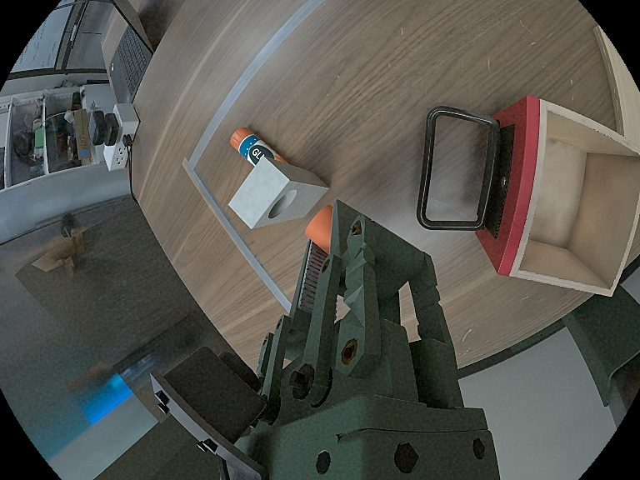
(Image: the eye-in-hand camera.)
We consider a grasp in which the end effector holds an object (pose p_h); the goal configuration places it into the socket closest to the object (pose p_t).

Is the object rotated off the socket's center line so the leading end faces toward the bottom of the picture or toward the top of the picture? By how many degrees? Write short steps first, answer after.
Leading end at (317, 219)
10 mm back along its center line: (328, 228)
If it were straight, that would be at (328, 229)
The difference has a component of 0.8 px toward the top of the picture
At about 1.44 px/mm, that's 0.8 / 1.44 = 0.6 mm
Its rear end leans asin(0.6 / 10) = 3° that way, so its leading end points toward the bottom of the picture
=> Down, 3°

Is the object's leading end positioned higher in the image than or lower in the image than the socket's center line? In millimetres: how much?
Higher, 9.5 mm

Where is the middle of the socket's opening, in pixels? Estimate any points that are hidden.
(282, 204)

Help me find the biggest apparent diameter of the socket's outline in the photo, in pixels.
39 px

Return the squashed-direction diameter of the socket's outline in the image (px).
11 px

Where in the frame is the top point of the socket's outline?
(296, 190)

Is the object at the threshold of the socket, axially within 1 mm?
No

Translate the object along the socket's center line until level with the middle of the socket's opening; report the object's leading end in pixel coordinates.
(291, 194)
